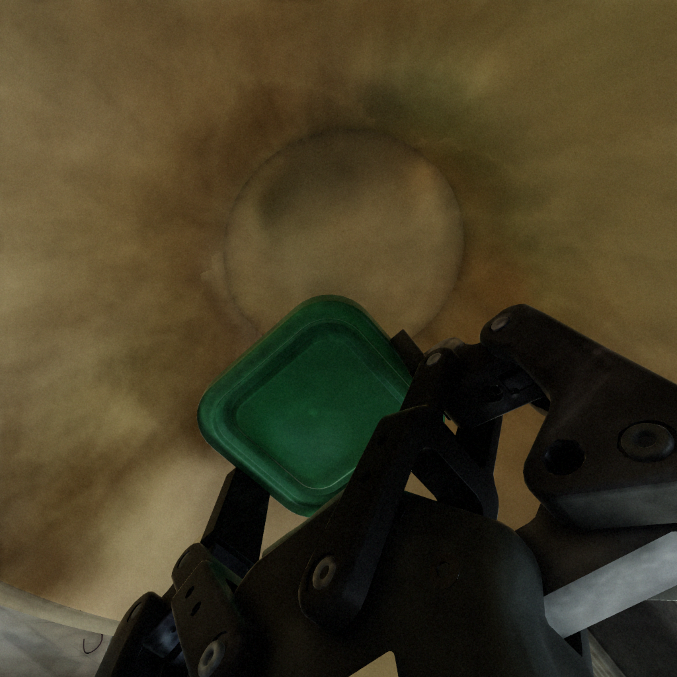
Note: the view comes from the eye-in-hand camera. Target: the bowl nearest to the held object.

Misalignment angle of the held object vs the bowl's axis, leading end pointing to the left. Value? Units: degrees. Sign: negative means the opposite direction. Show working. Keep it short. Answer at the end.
Leading end at [323, 410]
10 mm back along its center line: [323, 423]
If it were straight, that would be at [323, 428]
The difference has a component of 0.4 px to the right
At about 2.46 px/mm, that's 0.4 / 2.46 = 0.2 mm
Its back end leans asin(0.2 / 10) = 1° that way, so its leading end points to the left
Answer: 1
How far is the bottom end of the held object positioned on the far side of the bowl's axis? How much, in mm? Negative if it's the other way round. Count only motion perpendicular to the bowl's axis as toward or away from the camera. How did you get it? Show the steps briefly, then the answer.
Leading end at [323, 410], bowl at [376, 336]
Gap along the axis ≈ 14.6 mm
Pushed straight in, it lands at [322, 387]
Its miss has a component of 43.7 px further from the camera
Scale that way ≈ 1.77 px/mm
Offset = 43.7 / 1.77 = 24.7 mm
Answer: 24.7
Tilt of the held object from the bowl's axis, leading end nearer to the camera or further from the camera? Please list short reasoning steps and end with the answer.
Leading end at [323, 410]
10 mm back along its center line: [323, 423]
If it were straight, that would be at [323, 428]
The difference has a component of 4.3 px nearer to the camera
At about 1.71 px/mm, that's 4.3 / 1.71 = 2.5 mm
Its back end leans asin(2.5 / 10) = 14° that way, so its leading end points further from the camera
Answer: Further
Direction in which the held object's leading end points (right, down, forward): [-0.04, -0.34, 0.94]
